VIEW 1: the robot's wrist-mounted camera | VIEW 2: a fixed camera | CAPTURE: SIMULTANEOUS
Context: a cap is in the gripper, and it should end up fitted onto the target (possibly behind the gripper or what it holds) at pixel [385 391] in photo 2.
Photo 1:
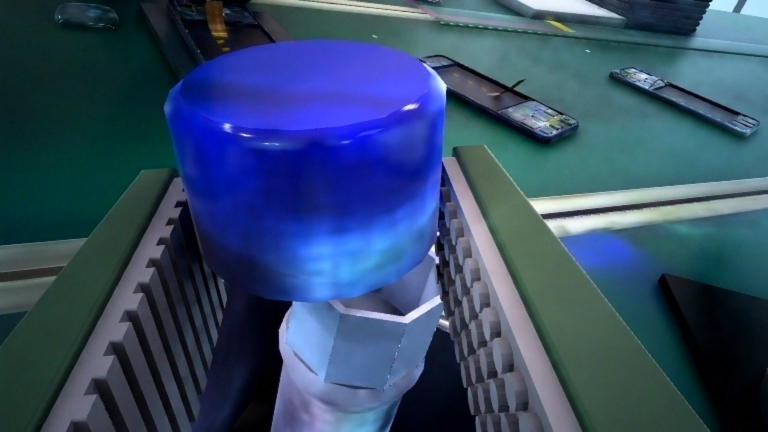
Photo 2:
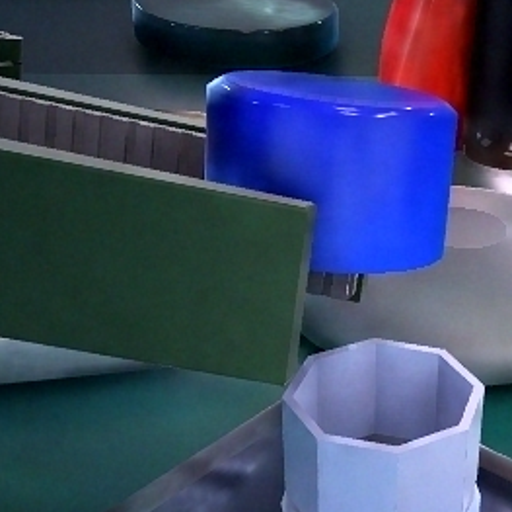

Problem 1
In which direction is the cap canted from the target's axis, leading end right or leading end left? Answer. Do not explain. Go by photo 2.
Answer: Left

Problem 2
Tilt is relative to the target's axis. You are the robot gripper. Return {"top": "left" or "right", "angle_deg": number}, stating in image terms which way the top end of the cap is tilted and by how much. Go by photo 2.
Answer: {"top": "right", "angle_deg": 4}

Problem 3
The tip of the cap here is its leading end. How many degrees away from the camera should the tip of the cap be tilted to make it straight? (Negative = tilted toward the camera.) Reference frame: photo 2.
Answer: 13°

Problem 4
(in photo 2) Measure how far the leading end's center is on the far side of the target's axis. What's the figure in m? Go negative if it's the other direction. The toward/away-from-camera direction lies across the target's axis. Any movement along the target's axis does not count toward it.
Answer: 0.0148

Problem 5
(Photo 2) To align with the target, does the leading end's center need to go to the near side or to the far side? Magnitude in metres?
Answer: 0.0148 m to the near side

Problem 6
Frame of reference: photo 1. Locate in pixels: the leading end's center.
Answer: (320, 220)

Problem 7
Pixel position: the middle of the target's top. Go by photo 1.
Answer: (374, 265)

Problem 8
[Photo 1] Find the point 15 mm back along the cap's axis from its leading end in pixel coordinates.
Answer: (312, 125)

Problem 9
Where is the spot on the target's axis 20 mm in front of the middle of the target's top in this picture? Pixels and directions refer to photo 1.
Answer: (400, 173)

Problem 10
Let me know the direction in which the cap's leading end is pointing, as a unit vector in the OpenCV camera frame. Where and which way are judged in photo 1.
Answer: [0.01, 0.82, 0.57]

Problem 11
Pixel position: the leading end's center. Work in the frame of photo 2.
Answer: (326, 239)

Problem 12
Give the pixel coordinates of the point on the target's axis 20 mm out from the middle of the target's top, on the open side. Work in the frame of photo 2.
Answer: (387, 268)

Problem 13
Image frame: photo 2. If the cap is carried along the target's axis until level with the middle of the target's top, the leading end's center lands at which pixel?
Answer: (328, 336)

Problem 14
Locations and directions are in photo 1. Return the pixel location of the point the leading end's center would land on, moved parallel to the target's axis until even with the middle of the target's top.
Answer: (304, 302)
